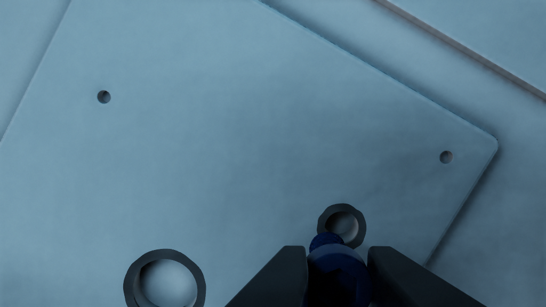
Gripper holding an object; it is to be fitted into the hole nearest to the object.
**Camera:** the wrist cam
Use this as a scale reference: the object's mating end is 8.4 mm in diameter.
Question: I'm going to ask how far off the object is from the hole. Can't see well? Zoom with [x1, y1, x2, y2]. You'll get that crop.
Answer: [250, 177, 380, 307]
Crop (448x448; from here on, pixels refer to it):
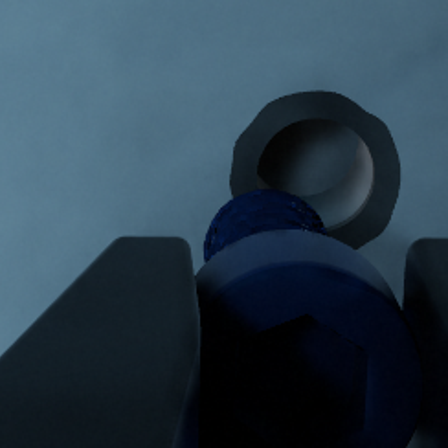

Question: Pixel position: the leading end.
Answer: [266, 249]

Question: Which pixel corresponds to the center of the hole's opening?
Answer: [315, 175]

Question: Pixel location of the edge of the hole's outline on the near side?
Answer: [297, 120]

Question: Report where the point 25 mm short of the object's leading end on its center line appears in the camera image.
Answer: [297, 358]

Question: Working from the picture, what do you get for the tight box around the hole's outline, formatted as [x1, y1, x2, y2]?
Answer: [257, 119, 374, 231]

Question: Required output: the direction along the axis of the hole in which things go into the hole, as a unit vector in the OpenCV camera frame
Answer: [0.01, -0.14, 0.99]

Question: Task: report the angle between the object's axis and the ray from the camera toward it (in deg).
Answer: 14 degrees

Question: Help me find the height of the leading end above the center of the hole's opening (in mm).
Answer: 19 mm

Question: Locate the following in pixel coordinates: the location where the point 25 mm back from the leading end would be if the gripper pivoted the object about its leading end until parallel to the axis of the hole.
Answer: [305, 393]

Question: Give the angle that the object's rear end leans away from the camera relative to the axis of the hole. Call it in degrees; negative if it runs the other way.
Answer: -5

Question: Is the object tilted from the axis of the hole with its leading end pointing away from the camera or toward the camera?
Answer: away

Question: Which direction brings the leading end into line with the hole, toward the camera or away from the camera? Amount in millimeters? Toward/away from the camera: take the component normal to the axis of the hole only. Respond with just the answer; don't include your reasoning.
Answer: away, 2 mm

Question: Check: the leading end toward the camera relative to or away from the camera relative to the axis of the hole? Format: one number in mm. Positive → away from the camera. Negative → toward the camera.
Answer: -2

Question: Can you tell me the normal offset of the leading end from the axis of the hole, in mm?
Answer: 5 mm
